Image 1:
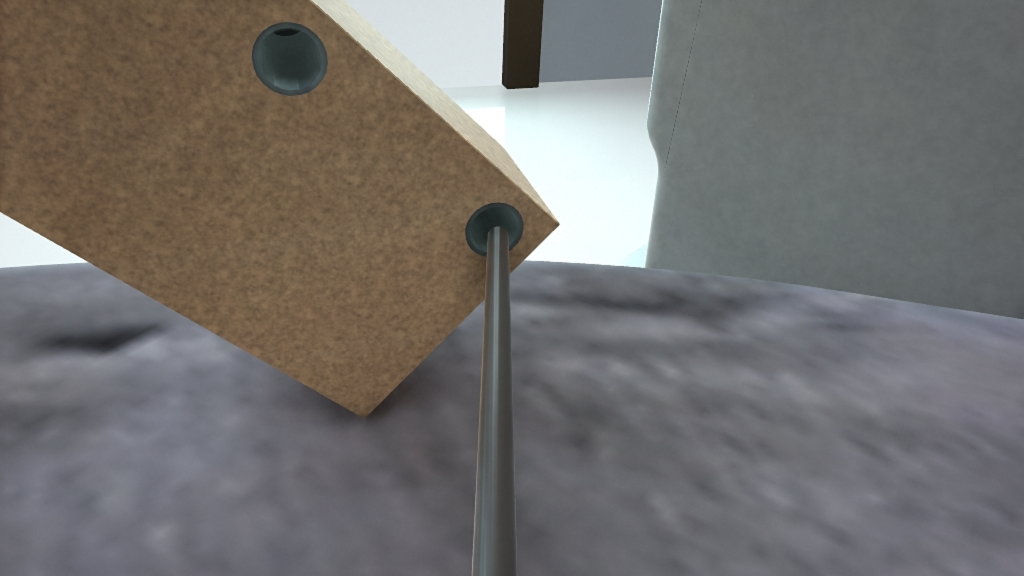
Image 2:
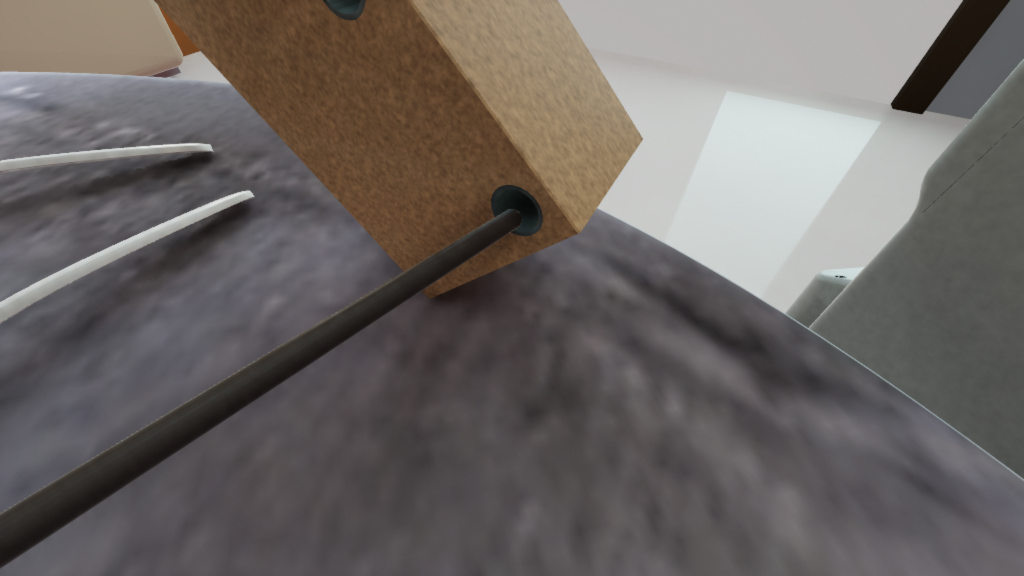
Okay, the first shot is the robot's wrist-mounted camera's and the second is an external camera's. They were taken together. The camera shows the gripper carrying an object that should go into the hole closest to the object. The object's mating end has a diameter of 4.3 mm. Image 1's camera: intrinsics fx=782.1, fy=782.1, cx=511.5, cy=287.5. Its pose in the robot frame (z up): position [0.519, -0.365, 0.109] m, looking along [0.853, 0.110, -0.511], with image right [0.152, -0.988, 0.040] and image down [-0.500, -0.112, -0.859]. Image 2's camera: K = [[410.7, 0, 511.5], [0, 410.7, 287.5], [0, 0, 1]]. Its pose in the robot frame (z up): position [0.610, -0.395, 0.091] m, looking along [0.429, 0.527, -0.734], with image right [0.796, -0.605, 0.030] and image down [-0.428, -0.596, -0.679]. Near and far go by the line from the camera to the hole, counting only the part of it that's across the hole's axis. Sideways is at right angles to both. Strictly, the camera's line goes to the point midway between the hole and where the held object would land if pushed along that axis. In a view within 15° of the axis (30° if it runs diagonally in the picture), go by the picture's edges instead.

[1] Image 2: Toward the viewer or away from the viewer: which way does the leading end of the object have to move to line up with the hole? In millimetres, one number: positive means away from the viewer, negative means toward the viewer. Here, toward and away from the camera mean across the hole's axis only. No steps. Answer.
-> -0.1

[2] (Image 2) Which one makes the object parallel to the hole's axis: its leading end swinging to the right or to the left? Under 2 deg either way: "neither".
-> left

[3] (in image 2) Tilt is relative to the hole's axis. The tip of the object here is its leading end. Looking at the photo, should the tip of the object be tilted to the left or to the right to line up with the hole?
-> To the left.
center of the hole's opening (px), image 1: [494, 230]
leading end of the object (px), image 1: [498, 233]
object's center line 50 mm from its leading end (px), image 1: [496, 398]
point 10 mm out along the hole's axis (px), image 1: [508, 254]
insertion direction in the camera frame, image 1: [-0.27, -0.50, 0.82]
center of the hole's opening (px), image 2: [516, 211]
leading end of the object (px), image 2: [516, 216]
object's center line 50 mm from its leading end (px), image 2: [263, 375]
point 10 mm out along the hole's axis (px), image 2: [490, 240]
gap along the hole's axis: 0.7 mm
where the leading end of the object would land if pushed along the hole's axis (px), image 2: [518, 214]
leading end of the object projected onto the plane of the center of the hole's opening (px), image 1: [497, 231]

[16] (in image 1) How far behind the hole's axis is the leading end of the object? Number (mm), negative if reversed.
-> 0.6

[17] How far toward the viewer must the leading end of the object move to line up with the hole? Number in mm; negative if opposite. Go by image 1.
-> 0.6
